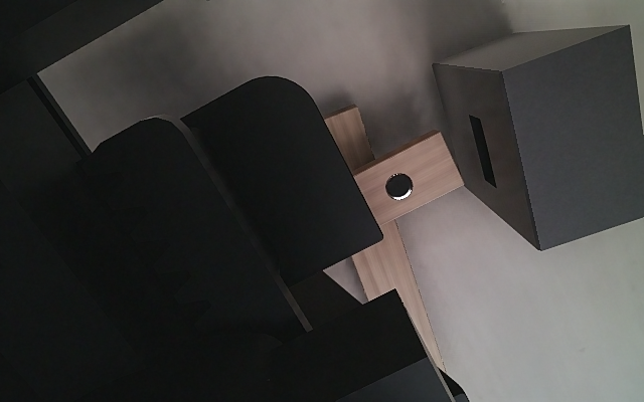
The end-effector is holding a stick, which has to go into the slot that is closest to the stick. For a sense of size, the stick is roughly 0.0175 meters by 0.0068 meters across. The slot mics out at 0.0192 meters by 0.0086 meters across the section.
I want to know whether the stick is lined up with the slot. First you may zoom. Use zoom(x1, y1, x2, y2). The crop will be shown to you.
zoom(300, 10, 550, 260)
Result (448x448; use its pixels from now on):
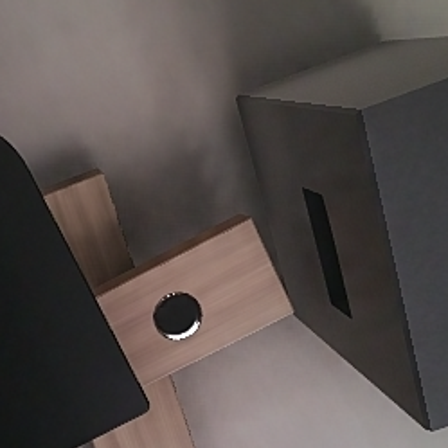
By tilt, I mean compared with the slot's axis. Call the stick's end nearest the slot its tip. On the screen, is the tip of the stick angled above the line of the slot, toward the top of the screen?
Yes
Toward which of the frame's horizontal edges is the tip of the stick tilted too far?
Toward the top edge
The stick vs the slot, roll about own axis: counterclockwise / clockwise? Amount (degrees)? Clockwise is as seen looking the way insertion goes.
Counterclockwise, 4 degrees
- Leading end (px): [268, 261]
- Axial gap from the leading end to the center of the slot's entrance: 5.6 mm
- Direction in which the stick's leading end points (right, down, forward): [0.89, -0.45, -0.10]
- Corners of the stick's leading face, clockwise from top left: [241, 212], [252, 216], [295, 312], [283, 304]
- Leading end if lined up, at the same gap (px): [290, 266]
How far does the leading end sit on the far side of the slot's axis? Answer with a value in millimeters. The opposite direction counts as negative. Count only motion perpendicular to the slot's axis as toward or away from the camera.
12.9
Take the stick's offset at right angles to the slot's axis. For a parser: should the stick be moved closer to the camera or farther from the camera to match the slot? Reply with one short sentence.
It should be moved closer to the camera.
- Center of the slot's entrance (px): [327, 253]
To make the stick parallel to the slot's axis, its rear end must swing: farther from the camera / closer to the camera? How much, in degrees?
Closer, 1 degree
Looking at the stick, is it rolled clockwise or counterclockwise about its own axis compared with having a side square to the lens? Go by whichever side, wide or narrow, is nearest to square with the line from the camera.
Clockwise
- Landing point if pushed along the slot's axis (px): [301, 250]
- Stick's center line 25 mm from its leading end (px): [130, 331]
